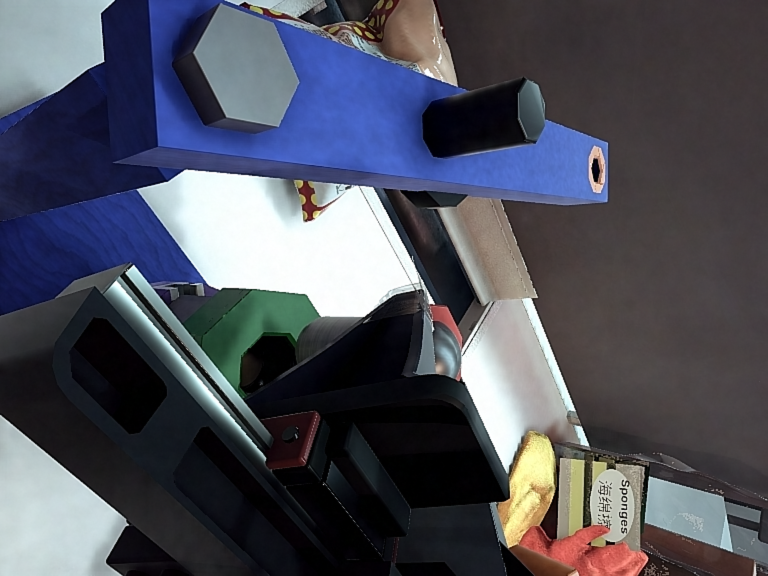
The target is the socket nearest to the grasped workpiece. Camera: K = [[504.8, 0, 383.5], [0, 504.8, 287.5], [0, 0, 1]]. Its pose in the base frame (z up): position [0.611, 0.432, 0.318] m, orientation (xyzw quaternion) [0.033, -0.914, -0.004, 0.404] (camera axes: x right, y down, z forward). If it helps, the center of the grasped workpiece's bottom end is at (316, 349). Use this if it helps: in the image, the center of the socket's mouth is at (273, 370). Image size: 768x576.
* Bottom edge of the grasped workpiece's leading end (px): (310, 379)
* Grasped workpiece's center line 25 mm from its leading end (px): (366, 353)
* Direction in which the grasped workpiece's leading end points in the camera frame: [-0.78, 0.03, 0.63]
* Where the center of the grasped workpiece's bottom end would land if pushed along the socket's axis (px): (286, 344)
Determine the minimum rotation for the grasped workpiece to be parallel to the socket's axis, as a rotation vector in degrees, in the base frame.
[-4, 3, 0]
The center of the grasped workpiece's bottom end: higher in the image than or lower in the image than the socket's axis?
Higher
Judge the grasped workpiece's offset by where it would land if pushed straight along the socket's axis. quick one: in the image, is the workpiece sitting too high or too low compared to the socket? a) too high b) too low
a
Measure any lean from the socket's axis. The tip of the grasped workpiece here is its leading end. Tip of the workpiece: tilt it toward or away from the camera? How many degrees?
Away, 2°
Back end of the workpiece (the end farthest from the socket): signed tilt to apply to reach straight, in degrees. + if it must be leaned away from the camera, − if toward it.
-2°
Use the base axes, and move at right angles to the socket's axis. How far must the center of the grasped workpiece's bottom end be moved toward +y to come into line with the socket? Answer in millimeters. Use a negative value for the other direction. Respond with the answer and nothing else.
+10.0
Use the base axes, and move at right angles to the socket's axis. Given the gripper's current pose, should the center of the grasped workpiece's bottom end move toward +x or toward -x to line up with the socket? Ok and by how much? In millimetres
+x, 5.4 mm
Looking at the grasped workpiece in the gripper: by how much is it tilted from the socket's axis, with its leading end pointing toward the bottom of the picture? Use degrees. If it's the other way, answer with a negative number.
+4
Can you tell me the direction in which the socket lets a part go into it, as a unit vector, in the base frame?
[0.00, 0.00, -1.00]
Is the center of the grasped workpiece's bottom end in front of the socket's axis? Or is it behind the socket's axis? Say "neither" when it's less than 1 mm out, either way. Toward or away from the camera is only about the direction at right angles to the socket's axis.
Behind
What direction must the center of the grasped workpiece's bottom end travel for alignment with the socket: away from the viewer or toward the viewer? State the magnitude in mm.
Toward, 3.1 mm
